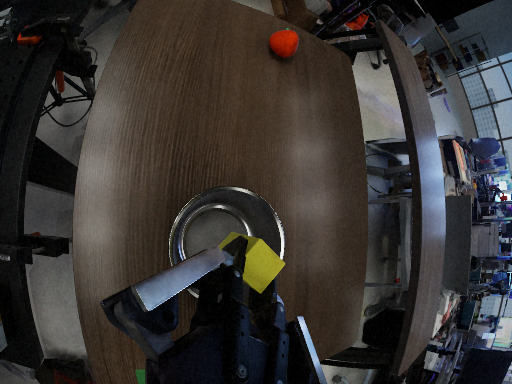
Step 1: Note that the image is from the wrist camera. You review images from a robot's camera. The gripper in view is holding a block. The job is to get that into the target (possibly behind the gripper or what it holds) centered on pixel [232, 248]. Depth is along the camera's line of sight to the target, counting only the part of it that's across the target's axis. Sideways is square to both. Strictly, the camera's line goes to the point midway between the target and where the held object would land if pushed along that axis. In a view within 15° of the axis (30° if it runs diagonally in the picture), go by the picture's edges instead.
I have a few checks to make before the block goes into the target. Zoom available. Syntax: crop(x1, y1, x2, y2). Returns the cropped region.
crop(120, 130, 320, 330)
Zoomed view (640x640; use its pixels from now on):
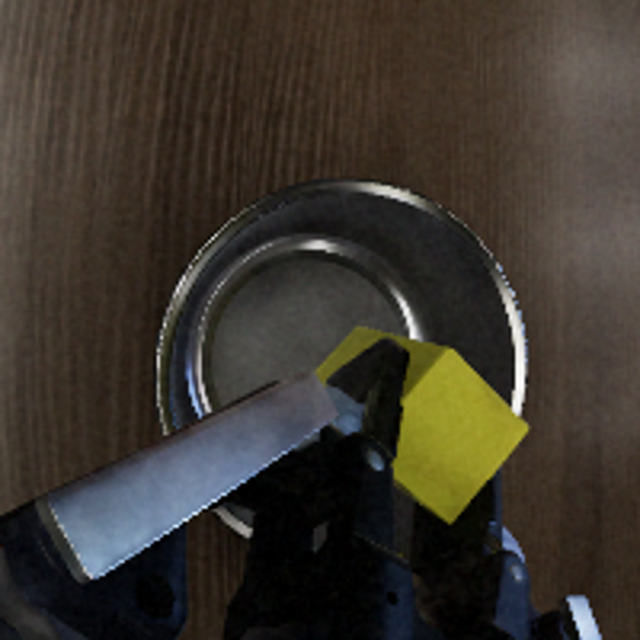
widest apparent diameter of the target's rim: 373 px
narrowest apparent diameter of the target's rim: 353 px
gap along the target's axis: 1.8 mm
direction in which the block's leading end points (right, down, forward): [-0.44, 0.09, 0.89]
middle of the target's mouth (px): (359, 378)
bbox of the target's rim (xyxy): [165, 186, 522, 557]
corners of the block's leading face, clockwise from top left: (357, 323), (422, 389), (360, 461), (290, 397)

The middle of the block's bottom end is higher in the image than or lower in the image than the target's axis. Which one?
lower

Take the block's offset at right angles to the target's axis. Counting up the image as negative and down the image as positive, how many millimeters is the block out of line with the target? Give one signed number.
+4.4 mm
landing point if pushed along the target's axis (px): (356, 392)

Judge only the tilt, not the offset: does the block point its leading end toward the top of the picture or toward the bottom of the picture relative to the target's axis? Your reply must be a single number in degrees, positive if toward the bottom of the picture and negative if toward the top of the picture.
-1

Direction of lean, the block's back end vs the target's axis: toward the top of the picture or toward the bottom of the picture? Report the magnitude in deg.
1° down
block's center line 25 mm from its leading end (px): (392, 409)
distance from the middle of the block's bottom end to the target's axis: 4.5 mm
